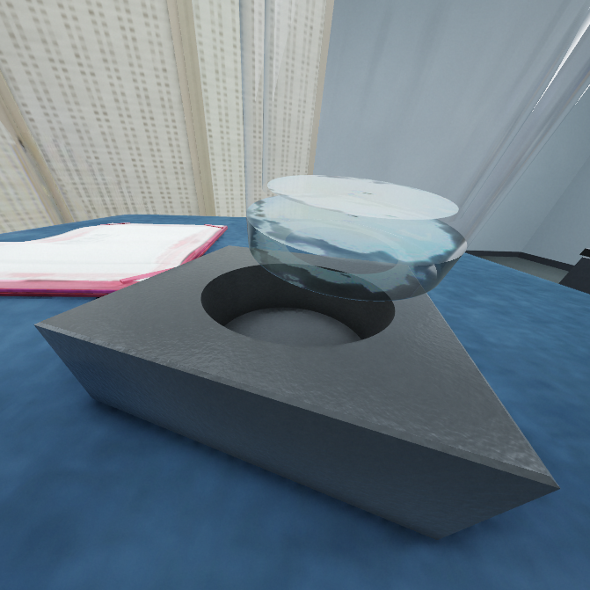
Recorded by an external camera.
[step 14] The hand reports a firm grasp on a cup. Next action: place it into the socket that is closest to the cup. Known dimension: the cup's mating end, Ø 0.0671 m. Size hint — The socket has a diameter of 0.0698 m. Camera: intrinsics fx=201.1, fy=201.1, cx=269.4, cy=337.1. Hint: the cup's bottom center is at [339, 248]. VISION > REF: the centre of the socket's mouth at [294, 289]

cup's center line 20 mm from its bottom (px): [359, 179]
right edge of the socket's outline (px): [392, 300]
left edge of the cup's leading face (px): [252, 235]
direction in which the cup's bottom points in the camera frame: [-0.05, 0.69, 0.72]
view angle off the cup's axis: 70°
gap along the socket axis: 14.3 mm
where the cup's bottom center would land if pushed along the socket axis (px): [331, 285]
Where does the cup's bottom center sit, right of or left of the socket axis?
right
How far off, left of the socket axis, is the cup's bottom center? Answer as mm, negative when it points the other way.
-13.8
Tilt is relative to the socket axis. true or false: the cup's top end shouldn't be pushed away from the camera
false
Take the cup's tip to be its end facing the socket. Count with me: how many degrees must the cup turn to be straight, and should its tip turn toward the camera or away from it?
10 degrees, toward the camera.
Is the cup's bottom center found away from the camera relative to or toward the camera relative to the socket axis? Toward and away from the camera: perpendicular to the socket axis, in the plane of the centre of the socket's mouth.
away
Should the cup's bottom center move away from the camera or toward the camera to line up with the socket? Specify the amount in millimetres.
8.6 mm toward
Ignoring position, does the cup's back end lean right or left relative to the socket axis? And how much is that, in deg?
4° right
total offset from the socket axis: 16.3 mm
